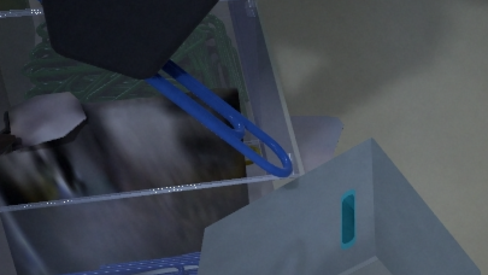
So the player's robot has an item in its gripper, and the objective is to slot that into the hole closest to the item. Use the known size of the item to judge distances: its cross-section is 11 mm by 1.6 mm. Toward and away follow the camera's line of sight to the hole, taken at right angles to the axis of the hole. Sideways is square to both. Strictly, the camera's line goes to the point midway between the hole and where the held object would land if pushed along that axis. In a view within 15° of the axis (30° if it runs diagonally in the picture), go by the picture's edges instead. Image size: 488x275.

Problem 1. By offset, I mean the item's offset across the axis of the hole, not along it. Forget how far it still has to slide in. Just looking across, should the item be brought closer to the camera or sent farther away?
closer

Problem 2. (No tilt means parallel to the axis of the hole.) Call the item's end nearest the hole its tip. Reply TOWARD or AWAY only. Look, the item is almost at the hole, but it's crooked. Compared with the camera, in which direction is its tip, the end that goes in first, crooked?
TOWARD

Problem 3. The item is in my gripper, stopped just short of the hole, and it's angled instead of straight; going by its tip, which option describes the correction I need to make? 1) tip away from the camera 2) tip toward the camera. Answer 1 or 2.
1

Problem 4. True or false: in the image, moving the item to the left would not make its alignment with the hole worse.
False

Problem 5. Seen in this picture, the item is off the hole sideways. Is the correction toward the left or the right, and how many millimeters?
Toward the right, 1.7 mm

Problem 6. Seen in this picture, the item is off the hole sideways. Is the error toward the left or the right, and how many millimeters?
Toward the left, 1.7 mm

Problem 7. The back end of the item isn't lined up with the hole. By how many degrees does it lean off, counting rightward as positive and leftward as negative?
-10°

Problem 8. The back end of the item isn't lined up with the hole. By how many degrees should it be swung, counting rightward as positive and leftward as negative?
+10°
